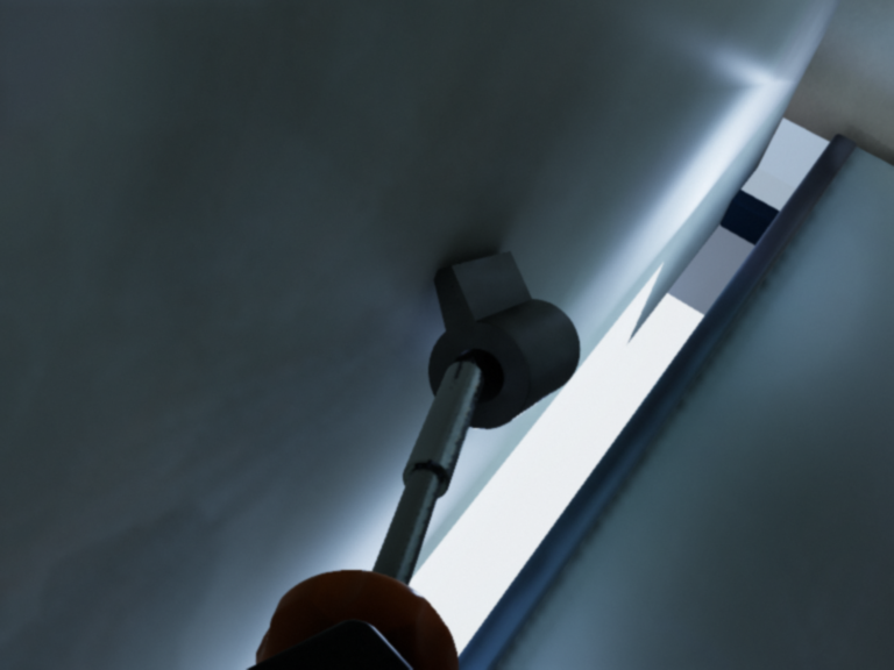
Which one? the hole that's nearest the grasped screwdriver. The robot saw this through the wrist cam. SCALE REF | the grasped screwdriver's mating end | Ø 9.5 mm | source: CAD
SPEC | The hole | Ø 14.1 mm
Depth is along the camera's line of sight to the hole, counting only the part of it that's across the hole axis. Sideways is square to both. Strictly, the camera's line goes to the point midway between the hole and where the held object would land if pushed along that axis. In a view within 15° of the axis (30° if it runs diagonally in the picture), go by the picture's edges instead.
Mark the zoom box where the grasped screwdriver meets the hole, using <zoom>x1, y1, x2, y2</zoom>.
<zoom>350, 270, 520, 440</zoom>
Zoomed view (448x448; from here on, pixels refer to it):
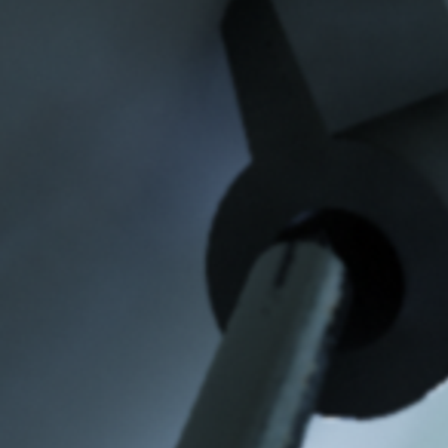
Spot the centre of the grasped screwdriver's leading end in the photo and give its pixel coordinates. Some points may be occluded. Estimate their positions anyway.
(321,235)
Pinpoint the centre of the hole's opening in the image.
(335,280)
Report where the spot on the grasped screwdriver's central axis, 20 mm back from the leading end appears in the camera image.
(286,331)
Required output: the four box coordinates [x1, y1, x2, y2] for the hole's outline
[268, 208, 403, 351]
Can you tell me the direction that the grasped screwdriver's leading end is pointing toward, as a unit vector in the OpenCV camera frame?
[0.17, -0.39, 0.90]
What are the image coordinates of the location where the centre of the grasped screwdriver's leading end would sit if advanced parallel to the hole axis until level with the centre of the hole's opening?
(335,229)
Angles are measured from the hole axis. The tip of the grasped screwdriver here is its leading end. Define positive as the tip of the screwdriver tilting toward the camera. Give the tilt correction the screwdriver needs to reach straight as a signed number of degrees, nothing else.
7
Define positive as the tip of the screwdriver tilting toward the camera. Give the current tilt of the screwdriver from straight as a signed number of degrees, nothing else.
-7
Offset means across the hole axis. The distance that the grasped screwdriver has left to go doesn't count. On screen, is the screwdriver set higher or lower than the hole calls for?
higher
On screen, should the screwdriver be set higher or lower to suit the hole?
lower
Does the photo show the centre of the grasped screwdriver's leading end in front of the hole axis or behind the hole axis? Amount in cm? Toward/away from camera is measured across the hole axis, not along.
in front, 0.24 cm
